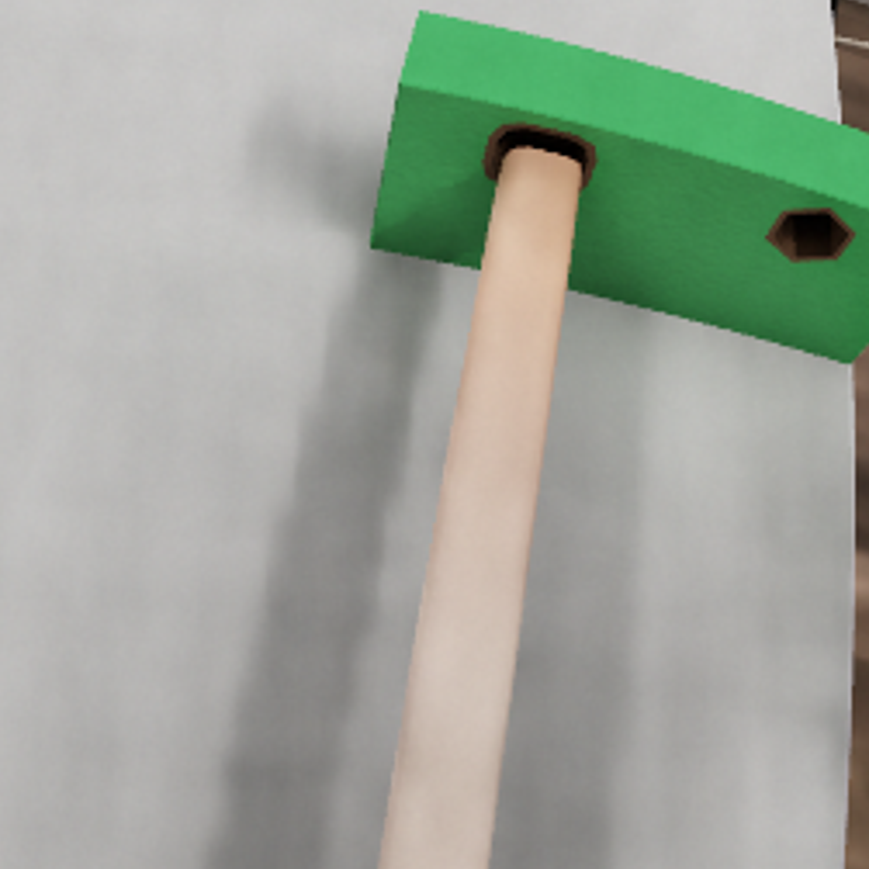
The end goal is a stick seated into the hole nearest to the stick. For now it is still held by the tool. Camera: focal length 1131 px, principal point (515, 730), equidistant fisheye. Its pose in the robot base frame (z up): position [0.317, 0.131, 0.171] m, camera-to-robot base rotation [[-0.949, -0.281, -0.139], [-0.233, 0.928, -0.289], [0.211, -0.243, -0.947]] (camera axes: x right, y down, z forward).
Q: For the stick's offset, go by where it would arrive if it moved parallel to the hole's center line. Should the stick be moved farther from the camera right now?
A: No
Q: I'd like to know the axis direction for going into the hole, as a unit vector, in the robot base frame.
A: [0.12, -0.99, 0.00]
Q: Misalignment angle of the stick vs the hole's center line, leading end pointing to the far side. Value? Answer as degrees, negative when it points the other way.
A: 1
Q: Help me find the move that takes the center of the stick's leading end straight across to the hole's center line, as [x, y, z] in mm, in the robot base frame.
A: [0.8, 0.1, 2.7]
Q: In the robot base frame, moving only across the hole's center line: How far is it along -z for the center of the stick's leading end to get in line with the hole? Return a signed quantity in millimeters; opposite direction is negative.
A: -2.7
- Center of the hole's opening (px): (539, 161)
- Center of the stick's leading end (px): (540, 174)
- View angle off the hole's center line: 46°
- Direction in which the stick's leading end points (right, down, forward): [0.12, -0.95, 0.29]
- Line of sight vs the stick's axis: 45°
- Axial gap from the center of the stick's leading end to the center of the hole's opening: 0.5 mm
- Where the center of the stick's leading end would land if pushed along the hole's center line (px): (540, 172)
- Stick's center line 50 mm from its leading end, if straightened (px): (504, 419)
